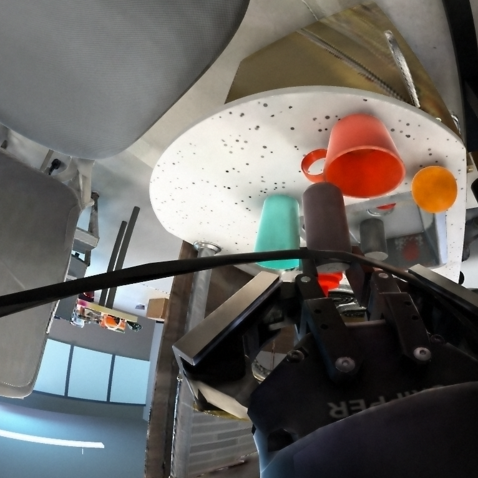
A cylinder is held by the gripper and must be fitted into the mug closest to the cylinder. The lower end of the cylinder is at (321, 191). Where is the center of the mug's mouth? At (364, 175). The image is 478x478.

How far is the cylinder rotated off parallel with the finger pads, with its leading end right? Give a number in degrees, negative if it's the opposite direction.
-1

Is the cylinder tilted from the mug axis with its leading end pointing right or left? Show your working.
Leading end at (321, 191)
50 mm back along its center line: (330, 262)
If it were straight, that would be at (320, 260)
The difference has a component of 9.6 px right
At about 1.67 px/mm, that's 9.6 / 1.67 = 5.7 mm
Its back end leans asin(5.7 / 50) = 7° that way, so its leading end points left
Answer: left

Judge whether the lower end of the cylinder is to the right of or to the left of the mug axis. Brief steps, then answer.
Leading end at (321, 191), mug at (364, 175)
Gap along the axis ≈ 11.9 mm
Pushed straight in, it lands at (321, 177)
Its miss has a component of 43.3 px left
Scale that way ≈ 1.43 px/mm
Offset = 43.3 / 1.43 = 30.3 mm
Answer: left
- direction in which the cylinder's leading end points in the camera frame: [-0.04, -0.92, 0.38]
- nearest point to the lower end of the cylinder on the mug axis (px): (366, 189)
